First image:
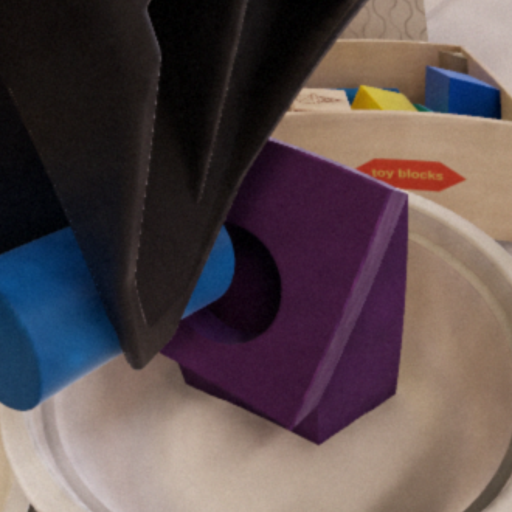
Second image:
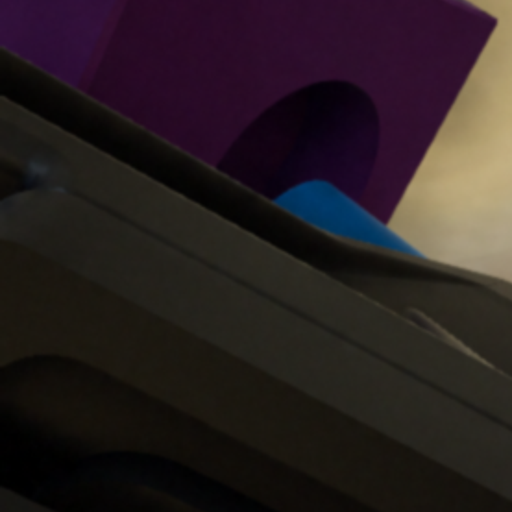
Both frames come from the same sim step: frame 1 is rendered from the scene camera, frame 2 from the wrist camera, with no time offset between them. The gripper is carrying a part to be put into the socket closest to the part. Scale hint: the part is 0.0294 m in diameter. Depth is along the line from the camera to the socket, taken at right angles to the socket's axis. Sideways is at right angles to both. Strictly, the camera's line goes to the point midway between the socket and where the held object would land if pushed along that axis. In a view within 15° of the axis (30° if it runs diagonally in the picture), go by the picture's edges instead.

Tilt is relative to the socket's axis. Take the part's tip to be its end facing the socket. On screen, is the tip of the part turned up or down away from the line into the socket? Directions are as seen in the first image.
up
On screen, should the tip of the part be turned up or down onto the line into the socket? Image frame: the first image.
down
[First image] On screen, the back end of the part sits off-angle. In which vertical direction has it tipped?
Down
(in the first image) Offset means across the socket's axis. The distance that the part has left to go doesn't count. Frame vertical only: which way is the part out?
Toward the top
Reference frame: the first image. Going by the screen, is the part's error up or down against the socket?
The error is up on the screen.
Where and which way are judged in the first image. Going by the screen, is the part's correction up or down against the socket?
The correction is down on the screen.
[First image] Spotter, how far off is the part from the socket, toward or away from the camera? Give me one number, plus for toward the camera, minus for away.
-4.2 mm
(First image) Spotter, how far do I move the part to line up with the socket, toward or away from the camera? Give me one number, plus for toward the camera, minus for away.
+4.2 mm
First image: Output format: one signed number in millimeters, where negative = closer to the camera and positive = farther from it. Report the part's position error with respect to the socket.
4.2
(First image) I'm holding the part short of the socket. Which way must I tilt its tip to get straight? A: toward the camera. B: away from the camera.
B
